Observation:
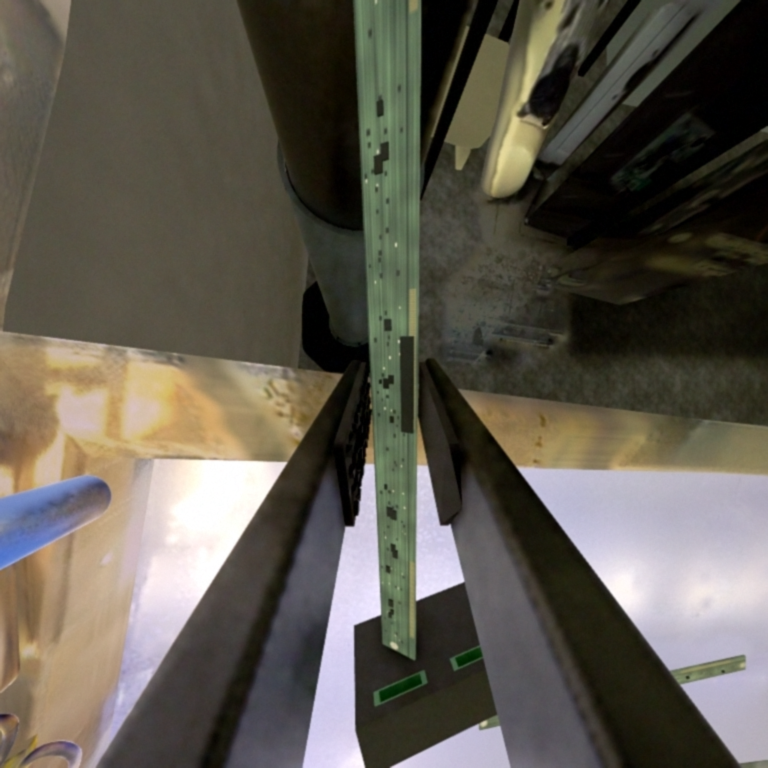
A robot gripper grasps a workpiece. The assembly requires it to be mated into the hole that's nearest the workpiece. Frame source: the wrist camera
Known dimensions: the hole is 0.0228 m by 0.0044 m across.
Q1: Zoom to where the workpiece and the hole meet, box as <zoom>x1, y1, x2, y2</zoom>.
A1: <zoom>300, 560, 500, 760</zoom>
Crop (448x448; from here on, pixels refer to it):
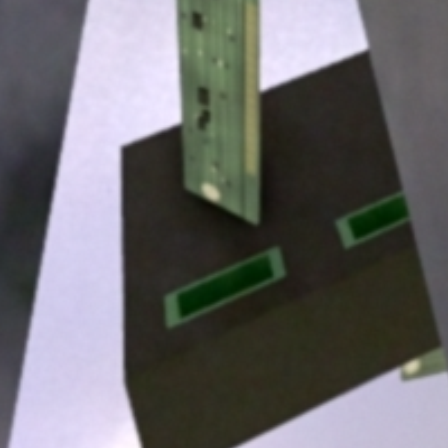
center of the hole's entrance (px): (224, 285)
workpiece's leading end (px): (220, 203)
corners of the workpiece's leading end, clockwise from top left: (186, 182), (258, 219), (257, 225), (184, 187)
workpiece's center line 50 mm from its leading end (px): (218, 57)
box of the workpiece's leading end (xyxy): [184, 182, 258, 225]
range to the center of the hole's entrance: 19.7 cm
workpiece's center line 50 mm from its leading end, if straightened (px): (174, 18)
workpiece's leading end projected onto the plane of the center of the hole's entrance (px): (224, 217)

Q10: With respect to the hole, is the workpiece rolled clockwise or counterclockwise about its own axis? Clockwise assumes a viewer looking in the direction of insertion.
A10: clockwise

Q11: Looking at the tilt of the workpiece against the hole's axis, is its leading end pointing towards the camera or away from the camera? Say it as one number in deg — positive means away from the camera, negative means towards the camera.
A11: 15

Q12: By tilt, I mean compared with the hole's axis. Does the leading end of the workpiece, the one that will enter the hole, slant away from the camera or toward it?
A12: away

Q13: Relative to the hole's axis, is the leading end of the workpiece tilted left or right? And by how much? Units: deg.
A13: left, 8°

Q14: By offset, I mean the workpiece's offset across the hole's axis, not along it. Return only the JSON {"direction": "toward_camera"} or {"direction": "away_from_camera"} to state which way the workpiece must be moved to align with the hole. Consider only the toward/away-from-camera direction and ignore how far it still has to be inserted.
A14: {"direction": "toward_camera"}

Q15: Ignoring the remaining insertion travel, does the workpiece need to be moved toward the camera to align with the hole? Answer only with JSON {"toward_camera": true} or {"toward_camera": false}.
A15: {"toward_camera": true}
